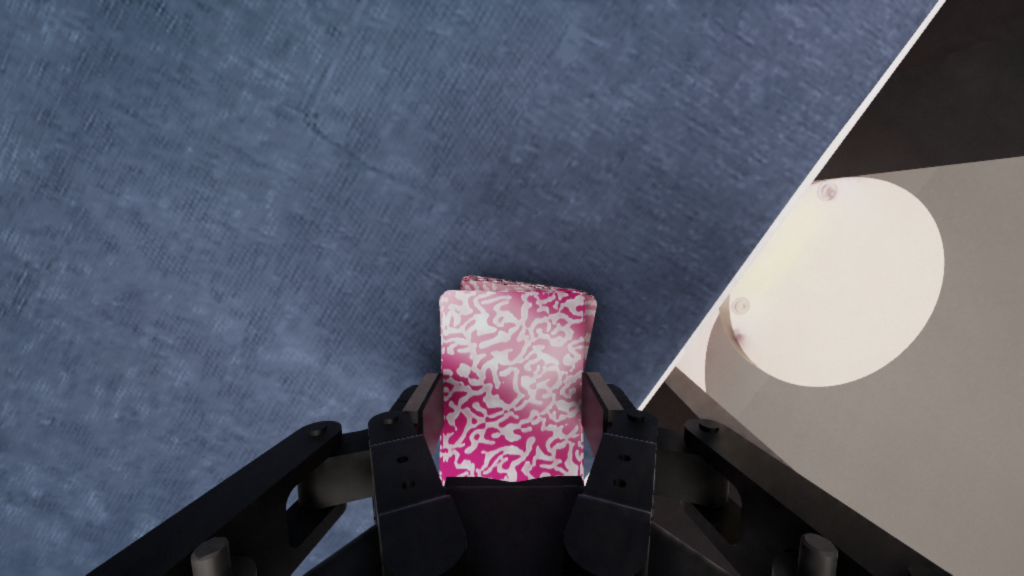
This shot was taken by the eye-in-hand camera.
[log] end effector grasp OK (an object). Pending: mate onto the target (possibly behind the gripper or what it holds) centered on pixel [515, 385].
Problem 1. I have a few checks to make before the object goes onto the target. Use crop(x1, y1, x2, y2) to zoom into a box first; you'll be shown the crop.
crop(320, 180, 690, 550)
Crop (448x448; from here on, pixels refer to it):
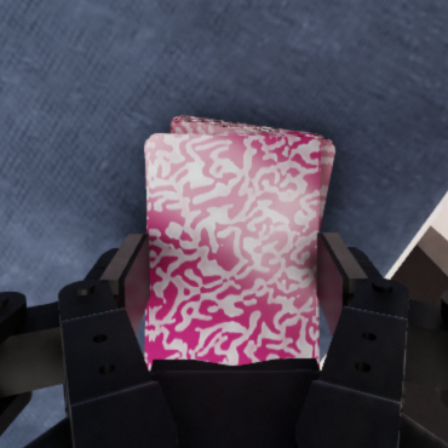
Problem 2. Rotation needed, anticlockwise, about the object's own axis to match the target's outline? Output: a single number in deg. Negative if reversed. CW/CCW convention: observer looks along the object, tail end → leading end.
-10.0
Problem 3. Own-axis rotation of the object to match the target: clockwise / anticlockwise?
clockwise
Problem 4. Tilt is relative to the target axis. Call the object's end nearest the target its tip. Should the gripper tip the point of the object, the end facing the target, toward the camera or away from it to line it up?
Toward the camera
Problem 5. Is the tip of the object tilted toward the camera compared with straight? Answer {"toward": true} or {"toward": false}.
{"toward": false}
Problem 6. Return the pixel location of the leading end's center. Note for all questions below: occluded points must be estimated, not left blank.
(235, 257)
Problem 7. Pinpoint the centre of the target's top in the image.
(236, 248)
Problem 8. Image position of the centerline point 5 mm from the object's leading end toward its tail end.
(236, 262)
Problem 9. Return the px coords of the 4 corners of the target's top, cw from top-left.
(171, 118), (338, 142), (294, 363), (142, 344)
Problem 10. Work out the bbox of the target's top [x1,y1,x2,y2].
[142, 118, 338, 363]
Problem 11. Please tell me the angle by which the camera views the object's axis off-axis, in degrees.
19.7
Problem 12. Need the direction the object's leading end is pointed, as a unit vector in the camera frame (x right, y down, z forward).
[-0.01, -0.06, 1.00]
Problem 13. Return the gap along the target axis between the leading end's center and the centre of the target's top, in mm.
6
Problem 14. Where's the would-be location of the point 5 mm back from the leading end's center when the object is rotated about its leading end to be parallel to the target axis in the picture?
(236, 264)
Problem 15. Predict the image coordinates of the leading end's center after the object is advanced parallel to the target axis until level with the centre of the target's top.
(235, 249)
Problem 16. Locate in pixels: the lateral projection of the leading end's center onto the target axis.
(236, 256)
